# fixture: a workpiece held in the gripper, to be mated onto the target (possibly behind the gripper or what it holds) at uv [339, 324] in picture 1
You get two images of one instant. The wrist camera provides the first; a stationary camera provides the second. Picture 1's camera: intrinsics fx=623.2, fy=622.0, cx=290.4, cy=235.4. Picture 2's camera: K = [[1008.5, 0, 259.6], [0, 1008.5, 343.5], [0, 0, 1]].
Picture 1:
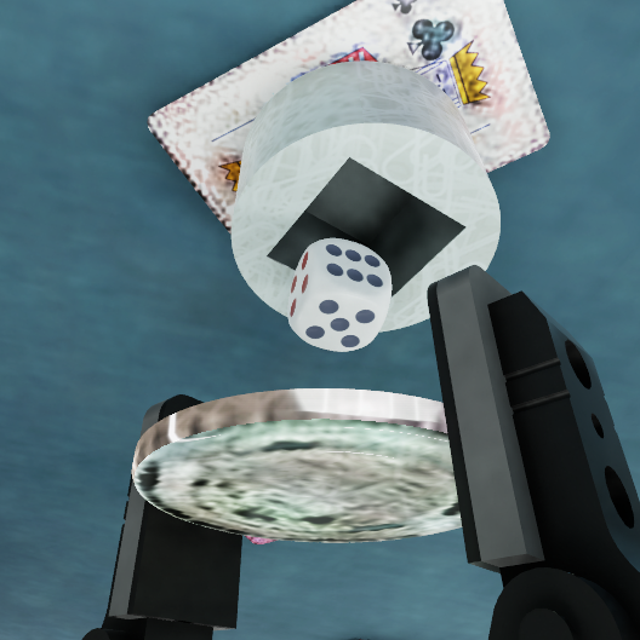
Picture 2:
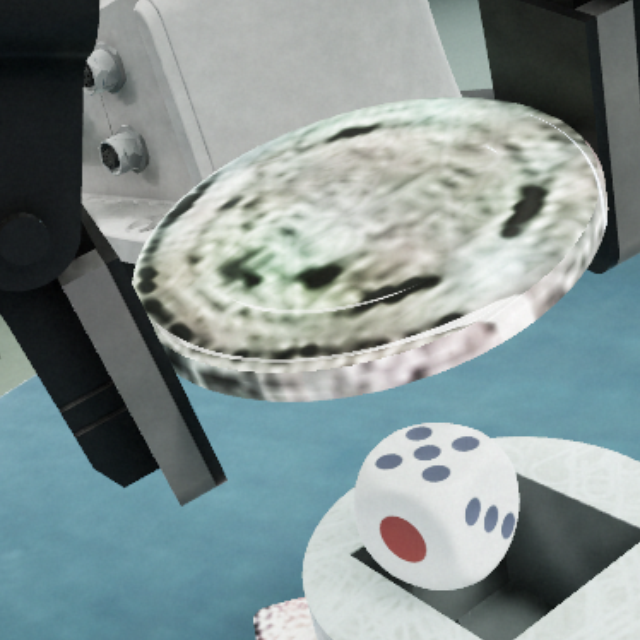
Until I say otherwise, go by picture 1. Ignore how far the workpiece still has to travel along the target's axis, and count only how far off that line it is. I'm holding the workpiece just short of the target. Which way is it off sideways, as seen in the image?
Left.
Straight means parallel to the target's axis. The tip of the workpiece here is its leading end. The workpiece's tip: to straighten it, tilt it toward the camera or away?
Away, by 12.5°.
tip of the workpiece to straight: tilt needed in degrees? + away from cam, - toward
+12.5°
